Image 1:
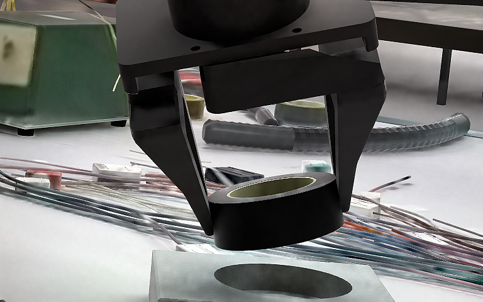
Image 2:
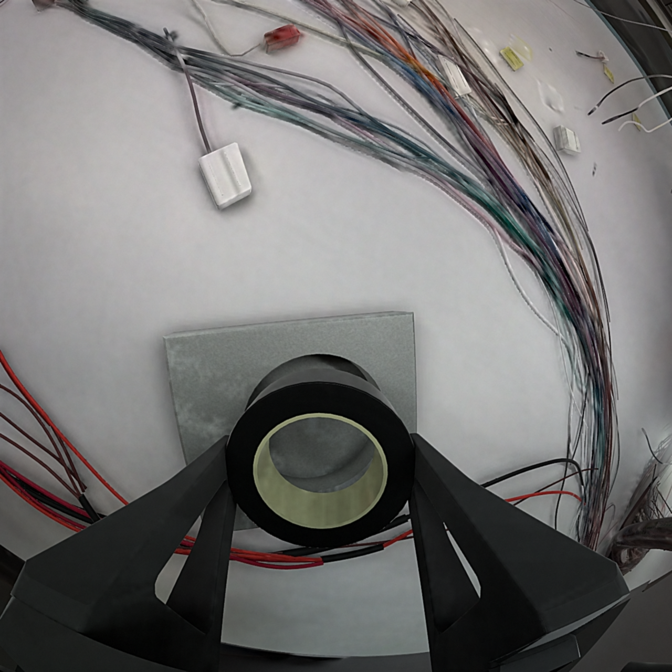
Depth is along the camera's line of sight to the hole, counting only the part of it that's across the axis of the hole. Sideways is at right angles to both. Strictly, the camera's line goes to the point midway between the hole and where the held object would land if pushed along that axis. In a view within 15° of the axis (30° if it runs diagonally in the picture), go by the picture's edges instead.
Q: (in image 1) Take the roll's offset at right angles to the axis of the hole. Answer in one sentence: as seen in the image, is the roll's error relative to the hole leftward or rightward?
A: Its error is leftward.
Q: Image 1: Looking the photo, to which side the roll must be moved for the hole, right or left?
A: Right
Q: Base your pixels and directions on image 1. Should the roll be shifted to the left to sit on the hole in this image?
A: No
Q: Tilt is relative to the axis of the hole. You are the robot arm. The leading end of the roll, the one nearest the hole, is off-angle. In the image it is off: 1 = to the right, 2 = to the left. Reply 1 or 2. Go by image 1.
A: 1
